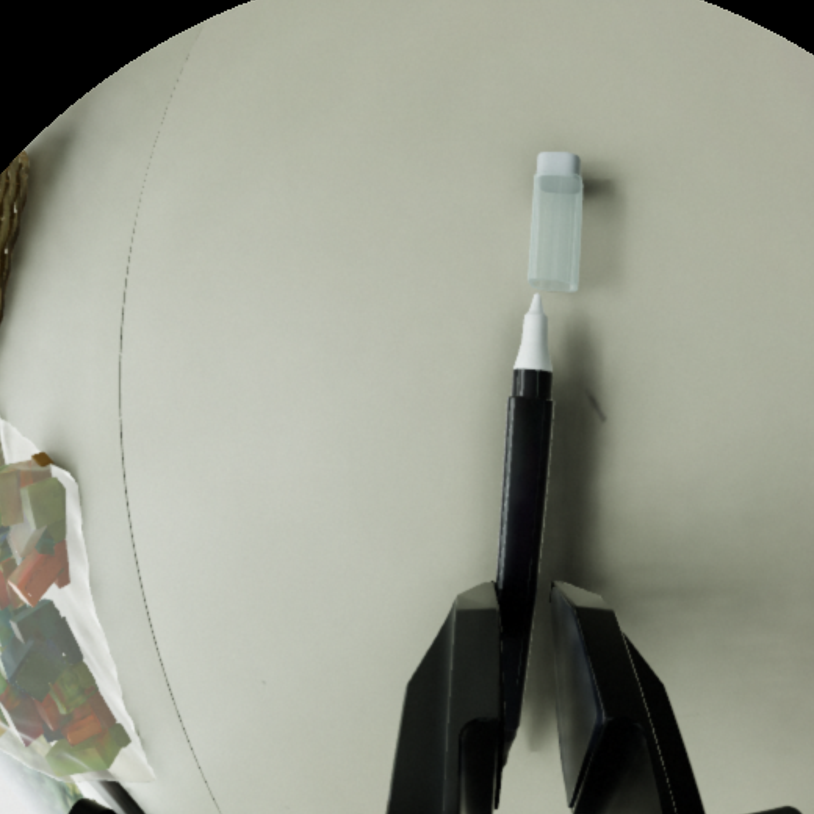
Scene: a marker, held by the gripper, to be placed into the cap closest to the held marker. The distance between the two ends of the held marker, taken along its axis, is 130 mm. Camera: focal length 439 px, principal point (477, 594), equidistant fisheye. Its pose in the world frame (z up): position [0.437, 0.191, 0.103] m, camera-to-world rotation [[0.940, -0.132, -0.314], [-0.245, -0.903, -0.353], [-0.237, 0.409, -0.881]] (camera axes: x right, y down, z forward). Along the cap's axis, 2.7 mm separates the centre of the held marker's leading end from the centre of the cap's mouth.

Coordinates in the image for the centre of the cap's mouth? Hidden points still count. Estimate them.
(553, 285)
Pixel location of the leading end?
(537, 293)
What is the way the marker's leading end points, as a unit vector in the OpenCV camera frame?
[0.05, -0.91, -0.42]
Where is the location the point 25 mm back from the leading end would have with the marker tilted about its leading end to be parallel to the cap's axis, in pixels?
(528, 405)
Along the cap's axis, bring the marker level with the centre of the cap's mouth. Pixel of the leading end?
(538, 281)
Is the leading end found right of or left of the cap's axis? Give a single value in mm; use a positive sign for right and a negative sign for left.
-3
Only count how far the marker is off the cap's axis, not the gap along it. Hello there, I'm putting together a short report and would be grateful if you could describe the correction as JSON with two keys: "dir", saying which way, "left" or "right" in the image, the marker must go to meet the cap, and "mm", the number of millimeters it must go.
{"dir": "right", "mm": 3}
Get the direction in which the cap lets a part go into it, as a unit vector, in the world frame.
[0.31, 0.95, 0.01]
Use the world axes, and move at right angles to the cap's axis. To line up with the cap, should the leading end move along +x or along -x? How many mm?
3 mm +x
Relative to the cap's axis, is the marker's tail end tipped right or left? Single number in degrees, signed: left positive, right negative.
-1.1
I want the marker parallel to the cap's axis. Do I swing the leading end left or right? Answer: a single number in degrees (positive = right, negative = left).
1.1
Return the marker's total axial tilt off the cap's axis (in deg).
1.7
